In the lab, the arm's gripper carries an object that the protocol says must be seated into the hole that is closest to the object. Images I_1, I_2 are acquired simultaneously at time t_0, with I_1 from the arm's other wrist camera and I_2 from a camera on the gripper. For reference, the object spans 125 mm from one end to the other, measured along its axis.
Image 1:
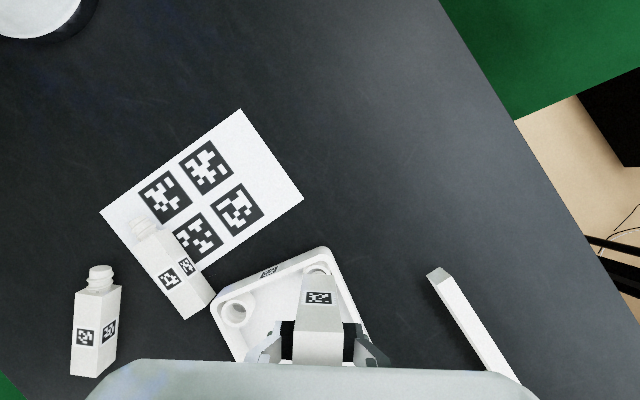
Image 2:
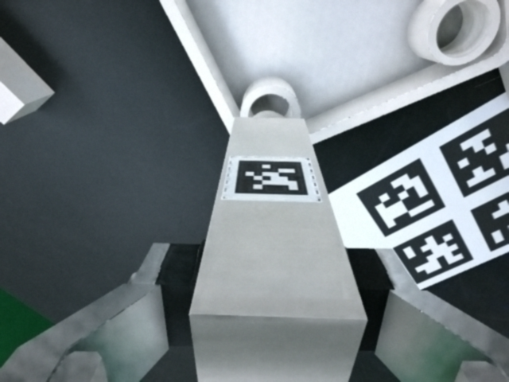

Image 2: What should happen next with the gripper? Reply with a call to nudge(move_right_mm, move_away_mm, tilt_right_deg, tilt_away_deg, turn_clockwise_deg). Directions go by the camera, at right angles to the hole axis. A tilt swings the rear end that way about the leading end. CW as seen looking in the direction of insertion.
nudge(2.0, -3.2, 0, -2, 0)
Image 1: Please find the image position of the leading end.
(318, 279)
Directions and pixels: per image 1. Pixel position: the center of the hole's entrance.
(316, 278)
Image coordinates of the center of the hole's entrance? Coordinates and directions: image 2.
(270, 116)
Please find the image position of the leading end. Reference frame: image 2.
(267, 129)
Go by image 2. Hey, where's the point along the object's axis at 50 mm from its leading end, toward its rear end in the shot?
(268, 175)
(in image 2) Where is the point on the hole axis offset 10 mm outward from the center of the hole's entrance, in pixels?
(270, 122)
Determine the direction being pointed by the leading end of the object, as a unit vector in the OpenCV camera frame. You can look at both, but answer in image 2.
[0.02, -0.53, 0.85]
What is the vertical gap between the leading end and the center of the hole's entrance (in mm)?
10.4 mm
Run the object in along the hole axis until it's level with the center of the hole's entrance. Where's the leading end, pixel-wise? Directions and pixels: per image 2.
(267, 122)
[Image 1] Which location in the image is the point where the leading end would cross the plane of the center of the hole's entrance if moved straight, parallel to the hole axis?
(318, 276)
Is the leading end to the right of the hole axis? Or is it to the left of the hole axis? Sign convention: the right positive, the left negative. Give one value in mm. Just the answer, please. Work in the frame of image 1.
1.8
